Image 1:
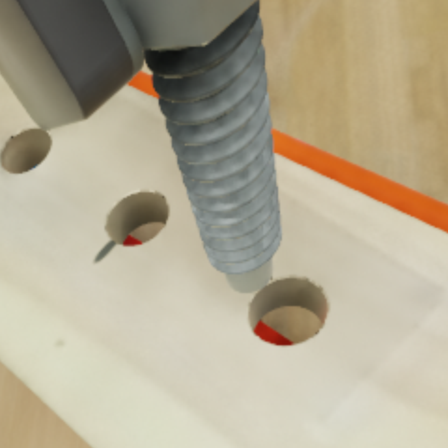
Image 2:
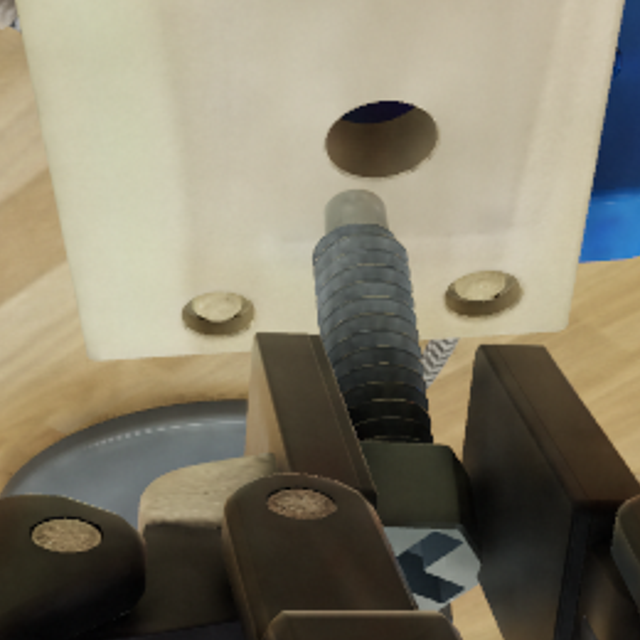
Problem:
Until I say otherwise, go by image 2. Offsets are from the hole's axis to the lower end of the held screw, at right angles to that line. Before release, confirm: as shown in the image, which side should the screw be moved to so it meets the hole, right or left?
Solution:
Right
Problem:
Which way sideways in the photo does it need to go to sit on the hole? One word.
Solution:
right
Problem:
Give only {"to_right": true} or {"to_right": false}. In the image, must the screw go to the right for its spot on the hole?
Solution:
{"to_right": true}
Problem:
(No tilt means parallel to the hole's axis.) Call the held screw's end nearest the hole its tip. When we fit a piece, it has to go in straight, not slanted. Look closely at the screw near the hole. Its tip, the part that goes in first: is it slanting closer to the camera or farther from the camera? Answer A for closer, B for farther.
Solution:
B
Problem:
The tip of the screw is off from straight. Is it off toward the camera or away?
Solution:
away
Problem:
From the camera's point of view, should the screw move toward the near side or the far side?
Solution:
Toward the far side.
